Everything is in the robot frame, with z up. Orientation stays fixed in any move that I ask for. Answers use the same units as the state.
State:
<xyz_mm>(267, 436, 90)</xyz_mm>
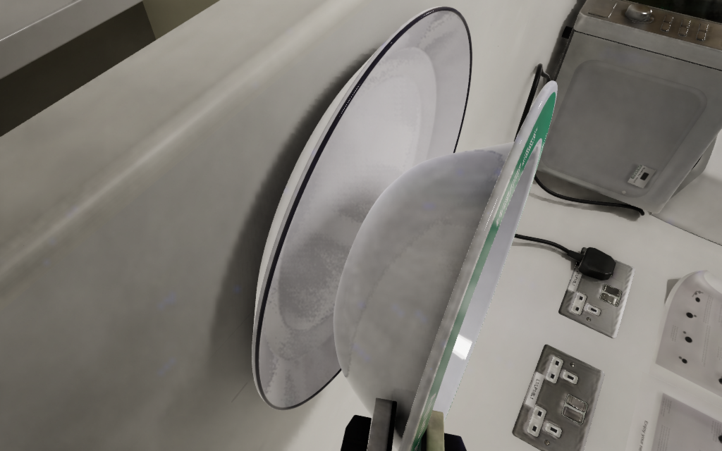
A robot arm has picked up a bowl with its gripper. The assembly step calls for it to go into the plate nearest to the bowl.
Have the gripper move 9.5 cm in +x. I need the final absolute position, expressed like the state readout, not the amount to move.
(362, 436, 90)
